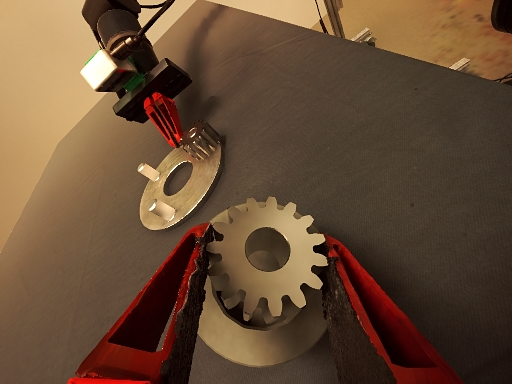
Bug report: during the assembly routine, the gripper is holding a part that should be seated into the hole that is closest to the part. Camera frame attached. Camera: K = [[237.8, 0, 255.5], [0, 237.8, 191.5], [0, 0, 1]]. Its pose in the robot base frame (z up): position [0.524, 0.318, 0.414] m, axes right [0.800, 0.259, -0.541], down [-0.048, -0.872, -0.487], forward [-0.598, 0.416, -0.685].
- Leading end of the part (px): (262, 267)
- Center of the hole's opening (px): (260, 272)
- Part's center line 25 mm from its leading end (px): (267, 248)
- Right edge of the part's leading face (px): (310, 268)
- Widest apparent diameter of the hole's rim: 106 px
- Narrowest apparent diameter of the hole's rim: 100 px
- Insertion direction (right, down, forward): [-0.02, 0.42, 0.90]
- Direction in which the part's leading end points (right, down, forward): [-0.05, 0.53, 0.84]
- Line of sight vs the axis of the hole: 6.8°
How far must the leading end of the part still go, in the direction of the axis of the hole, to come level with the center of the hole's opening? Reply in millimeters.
Hard to tell from nearly end-on: probably 2 to 15 mm. A side view would settle it.
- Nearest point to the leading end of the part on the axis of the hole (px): (262, 269)
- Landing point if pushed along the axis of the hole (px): (261, 271)
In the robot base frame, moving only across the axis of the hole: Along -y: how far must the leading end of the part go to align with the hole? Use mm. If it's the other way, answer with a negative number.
0.7
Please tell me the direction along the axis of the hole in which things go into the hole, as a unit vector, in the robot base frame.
[-0.58, 0.00, -0.81]
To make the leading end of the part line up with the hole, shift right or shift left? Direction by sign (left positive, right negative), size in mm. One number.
0.0
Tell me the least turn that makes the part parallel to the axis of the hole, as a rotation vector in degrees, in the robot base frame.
[6, 0, -4]
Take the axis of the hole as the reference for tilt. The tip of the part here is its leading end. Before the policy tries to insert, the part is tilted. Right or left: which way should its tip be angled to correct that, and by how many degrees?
Right, 1.7 degrees
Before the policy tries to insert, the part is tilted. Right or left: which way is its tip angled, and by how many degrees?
Left, 1.7 degrees
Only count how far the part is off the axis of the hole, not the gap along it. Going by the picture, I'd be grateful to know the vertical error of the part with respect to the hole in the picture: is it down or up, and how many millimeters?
Up, 0.7 mm
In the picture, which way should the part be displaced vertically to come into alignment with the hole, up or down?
Down
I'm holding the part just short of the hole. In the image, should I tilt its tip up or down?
Up
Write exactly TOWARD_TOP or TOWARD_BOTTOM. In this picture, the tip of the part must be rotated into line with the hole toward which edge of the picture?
TOWARD_TOP
